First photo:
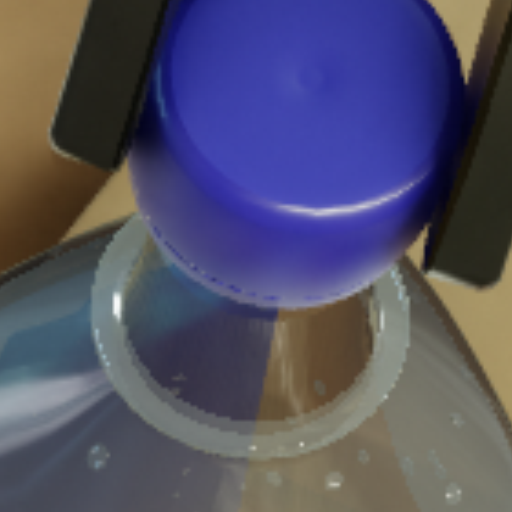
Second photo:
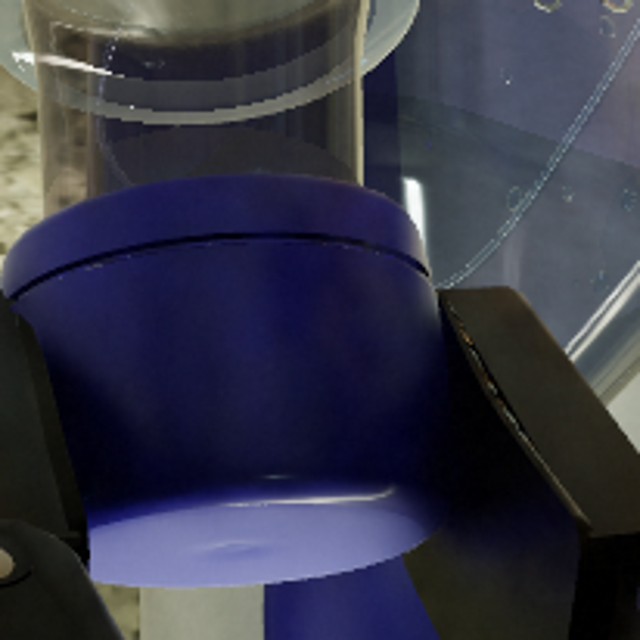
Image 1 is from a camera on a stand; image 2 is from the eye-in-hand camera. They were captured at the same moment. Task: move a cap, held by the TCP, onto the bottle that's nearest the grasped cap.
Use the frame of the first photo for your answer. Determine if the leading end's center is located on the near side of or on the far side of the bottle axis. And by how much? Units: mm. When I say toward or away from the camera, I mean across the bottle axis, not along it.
Far side, 3 mm
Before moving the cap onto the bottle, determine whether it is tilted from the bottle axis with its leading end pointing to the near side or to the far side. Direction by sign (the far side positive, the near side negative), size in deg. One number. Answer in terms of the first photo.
+10
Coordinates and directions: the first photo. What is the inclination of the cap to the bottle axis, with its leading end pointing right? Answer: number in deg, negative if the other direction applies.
-4
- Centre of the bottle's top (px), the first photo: (268, 218)
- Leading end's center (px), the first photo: (278, 170)
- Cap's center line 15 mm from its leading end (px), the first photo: (300, 108)
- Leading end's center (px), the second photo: (206, 247)
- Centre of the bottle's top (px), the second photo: (201, 212)
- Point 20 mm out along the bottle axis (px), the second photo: (208, 462)
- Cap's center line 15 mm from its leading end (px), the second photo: (224, 451)
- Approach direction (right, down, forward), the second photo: [0.06, -0.89, 0.45]
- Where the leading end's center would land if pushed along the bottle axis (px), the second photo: (204, 192)
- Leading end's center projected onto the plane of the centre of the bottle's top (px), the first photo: (273, 195)
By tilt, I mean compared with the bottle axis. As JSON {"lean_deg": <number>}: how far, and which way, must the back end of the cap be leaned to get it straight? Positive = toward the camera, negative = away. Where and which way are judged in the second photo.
{"lean_deg": 10}
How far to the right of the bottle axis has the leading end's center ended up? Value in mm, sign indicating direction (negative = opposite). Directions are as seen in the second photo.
0
